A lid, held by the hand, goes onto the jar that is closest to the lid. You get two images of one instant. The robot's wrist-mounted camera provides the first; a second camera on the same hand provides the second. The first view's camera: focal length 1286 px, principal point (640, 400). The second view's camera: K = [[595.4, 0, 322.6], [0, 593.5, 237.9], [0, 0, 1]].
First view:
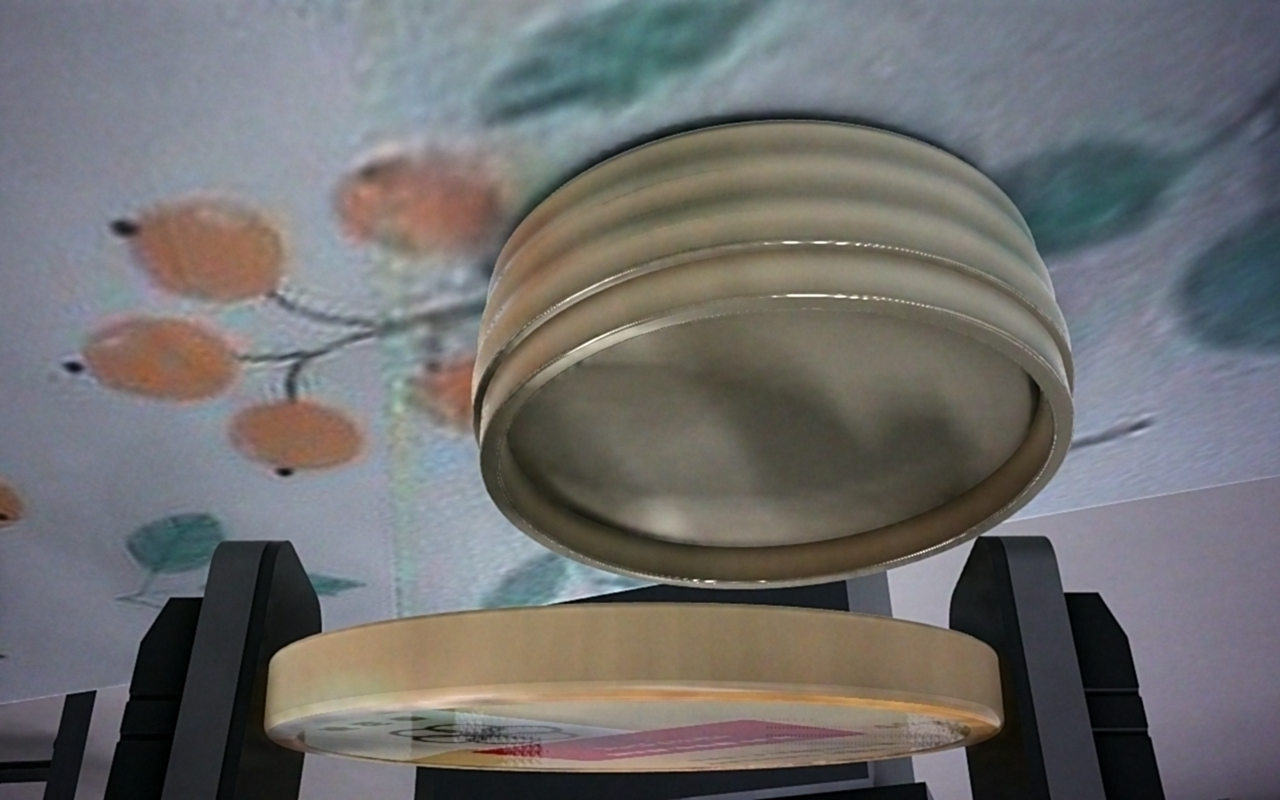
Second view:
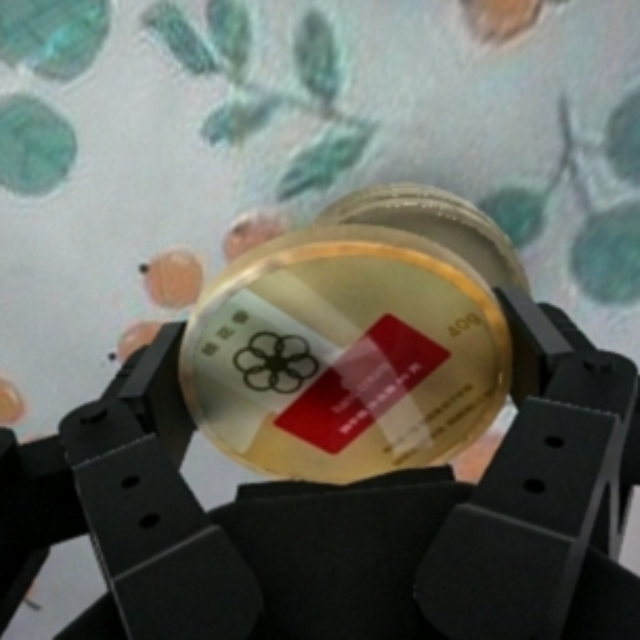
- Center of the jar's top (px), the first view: (772, 470)
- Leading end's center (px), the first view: (634, 672)
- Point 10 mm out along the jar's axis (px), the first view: (779, 544)
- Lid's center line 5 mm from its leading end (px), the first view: (634, 720)
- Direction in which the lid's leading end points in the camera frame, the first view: [-0.01, -0.94, 0.35]
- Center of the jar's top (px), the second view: (405, 326)
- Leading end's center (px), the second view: (345, 362)
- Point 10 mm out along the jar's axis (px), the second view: (411, 343)
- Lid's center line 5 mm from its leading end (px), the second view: (346, 377)
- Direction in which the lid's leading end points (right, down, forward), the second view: [-0.02, -0.51, 0.86]
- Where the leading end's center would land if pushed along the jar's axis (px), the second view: (341, 309)
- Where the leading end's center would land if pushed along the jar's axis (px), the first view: (629, 443)

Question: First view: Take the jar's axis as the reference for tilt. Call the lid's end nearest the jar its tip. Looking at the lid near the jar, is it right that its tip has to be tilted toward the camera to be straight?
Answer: No

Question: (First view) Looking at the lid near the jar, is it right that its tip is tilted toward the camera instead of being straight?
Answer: Yes

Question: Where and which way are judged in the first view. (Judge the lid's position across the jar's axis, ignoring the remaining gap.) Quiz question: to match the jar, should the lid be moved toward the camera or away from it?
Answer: Away from it

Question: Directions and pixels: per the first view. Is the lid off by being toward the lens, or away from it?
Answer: Toward the lens, 9 mm.

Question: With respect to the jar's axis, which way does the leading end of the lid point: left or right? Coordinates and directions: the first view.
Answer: Right

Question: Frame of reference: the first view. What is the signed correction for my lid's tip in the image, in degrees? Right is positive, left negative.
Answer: -1.5°
